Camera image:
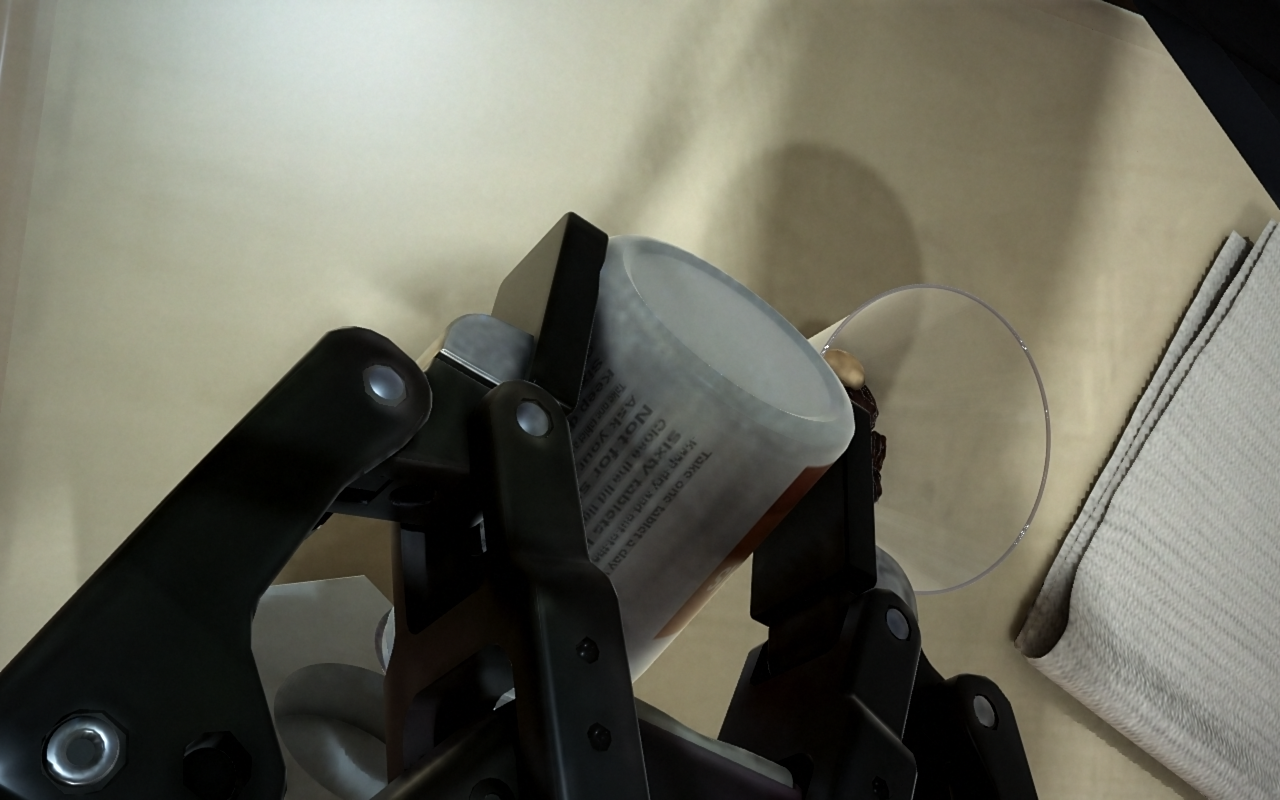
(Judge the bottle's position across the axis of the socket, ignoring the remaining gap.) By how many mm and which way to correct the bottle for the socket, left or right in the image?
7.9 mm left

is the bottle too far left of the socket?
no

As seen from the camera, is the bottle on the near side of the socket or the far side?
far

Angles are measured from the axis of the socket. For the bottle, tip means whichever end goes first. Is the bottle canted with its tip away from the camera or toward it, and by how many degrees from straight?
Tip away from the camera, 12.5°

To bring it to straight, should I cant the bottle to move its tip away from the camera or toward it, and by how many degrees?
Tip toward the camera, 12.5°

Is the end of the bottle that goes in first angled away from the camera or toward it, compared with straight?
away
